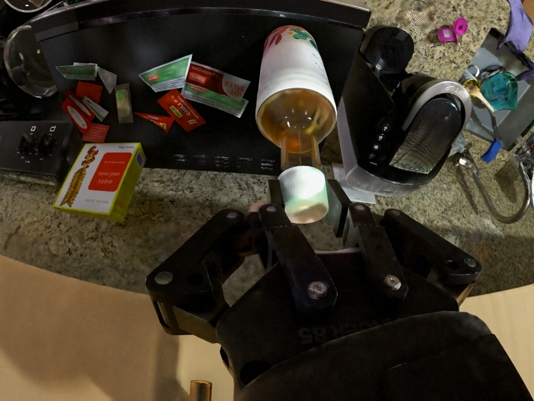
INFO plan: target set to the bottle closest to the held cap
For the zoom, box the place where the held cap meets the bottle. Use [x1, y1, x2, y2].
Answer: [260, 130, 360, 230]
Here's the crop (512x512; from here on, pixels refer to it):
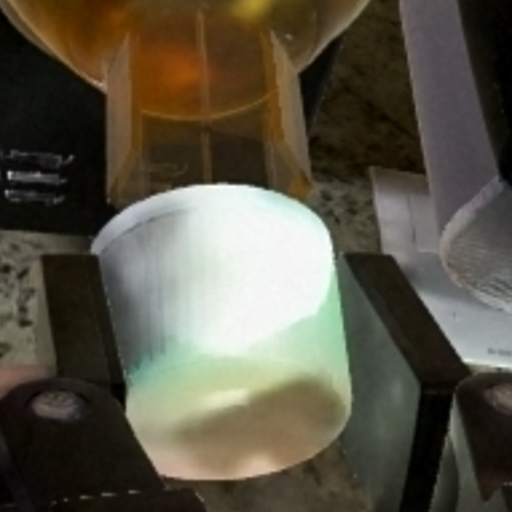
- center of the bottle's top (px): (209, 192)
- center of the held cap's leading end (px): (210, 259)
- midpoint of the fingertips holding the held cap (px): (207, 321)
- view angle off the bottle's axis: 50°
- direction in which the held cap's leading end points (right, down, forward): [0.02, -0.84, 0.54]
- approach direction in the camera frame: [0.02, -0.83, 0.55]
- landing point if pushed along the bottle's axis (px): (206, 213)
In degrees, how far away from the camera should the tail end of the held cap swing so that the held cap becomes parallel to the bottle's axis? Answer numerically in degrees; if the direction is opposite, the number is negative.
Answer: -1
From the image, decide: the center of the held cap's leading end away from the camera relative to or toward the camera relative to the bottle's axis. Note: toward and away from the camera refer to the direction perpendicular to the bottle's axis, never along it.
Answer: away
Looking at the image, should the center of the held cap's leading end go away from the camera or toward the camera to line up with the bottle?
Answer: toward
